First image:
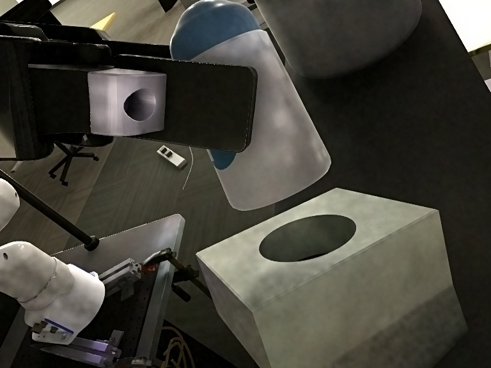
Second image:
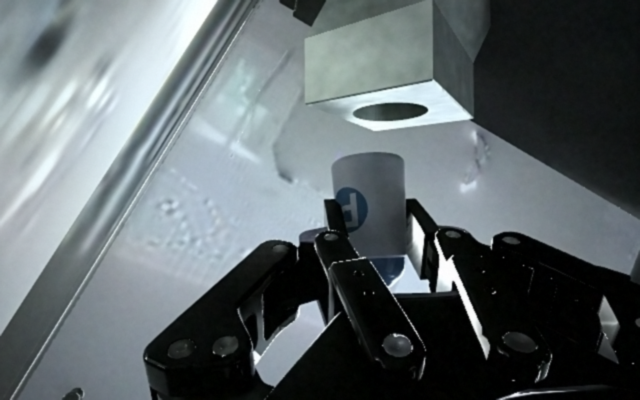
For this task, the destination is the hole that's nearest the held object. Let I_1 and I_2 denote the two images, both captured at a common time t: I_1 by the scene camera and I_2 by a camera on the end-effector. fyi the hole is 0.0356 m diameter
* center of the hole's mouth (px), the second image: (389, 112)
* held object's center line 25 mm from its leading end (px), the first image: (249, 115)
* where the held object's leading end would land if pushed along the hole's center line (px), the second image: (366, 112)

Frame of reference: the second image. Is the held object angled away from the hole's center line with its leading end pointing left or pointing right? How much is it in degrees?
left, 4 deg

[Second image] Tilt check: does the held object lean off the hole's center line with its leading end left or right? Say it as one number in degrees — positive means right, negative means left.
-4
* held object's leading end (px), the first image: (282, 187)

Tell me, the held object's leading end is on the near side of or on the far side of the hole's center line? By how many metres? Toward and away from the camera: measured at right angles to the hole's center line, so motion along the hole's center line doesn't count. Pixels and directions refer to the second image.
near side, 0.0032 m

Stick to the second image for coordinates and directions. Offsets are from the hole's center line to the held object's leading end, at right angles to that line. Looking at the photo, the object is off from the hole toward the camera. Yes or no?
Yes
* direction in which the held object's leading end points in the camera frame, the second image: [-0.04, -0.99, 0.16]
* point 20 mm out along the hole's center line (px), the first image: (291, 185)

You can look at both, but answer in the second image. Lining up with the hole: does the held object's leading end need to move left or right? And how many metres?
right, 0.0109 m
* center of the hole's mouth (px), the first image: (306, 236)
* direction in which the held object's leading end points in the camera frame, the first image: [0.43, 0.89, 0.18]
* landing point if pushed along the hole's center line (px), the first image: (301, 251)
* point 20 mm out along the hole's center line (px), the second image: (389, 154)
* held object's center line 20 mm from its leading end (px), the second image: (369, 202)

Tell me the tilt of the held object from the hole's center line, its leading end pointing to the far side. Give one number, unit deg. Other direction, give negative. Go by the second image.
8
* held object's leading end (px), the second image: (367, 161)

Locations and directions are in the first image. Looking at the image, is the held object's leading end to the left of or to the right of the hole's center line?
left

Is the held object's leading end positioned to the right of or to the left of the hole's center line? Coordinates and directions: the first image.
left

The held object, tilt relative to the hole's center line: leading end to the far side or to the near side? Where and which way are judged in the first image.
near side

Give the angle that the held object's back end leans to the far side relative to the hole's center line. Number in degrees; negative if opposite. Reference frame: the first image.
4

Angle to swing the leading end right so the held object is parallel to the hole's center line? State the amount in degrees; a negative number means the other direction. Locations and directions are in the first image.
-8

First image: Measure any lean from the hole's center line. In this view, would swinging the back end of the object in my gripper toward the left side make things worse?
Yes
